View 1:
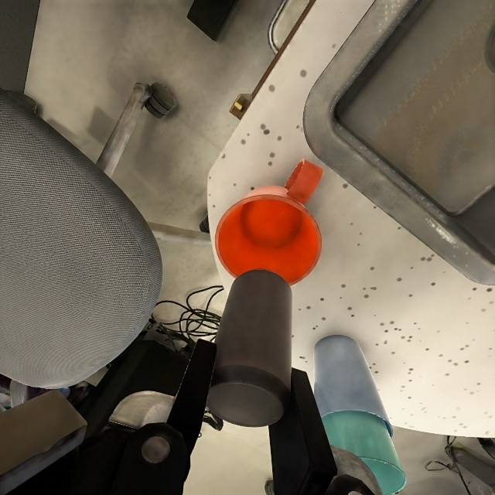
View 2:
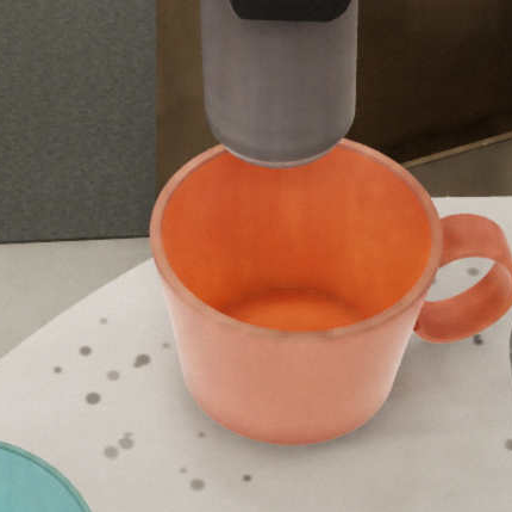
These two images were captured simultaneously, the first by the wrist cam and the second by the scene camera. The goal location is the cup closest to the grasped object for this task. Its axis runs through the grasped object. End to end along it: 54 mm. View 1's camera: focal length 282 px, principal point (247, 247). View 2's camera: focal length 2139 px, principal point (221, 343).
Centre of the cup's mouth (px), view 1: (266, 246)
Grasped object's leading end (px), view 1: (261, 289)
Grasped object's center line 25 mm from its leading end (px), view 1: (255, 331)
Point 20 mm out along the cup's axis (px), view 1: (264, 266)
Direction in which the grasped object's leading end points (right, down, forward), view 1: [0.14, -0.51, 0.85]
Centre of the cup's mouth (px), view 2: (296, 229)
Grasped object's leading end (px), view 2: (279, 124)
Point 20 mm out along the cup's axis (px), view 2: (301, 155)
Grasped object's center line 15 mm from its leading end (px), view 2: (279, 63)
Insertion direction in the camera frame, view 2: [-0.02, 0.67, 0.75]
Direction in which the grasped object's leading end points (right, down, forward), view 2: [0.03, 0.66, 0.75]
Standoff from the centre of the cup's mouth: 31.0 mm
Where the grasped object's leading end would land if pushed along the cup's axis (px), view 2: (273, 241)
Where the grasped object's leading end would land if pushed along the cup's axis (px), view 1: (266, 255)
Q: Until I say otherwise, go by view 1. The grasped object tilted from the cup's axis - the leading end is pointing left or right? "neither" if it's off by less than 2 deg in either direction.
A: neither
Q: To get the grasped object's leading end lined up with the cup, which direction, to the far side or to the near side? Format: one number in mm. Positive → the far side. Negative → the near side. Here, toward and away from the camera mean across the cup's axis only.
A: -5.7
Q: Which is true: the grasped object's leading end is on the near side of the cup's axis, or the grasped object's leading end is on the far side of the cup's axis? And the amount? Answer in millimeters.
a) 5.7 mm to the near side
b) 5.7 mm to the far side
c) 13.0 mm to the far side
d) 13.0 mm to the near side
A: b
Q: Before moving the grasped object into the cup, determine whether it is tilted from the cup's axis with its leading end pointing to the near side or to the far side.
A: Near side
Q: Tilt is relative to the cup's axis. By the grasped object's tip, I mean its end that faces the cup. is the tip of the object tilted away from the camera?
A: no
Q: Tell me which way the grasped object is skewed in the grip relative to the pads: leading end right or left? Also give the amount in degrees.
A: 1 deg right
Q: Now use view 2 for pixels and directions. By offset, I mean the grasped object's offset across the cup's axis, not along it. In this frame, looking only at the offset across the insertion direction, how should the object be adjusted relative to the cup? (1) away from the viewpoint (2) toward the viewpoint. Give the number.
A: 1
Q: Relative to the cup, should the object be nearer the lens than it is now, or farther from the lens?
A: Farther
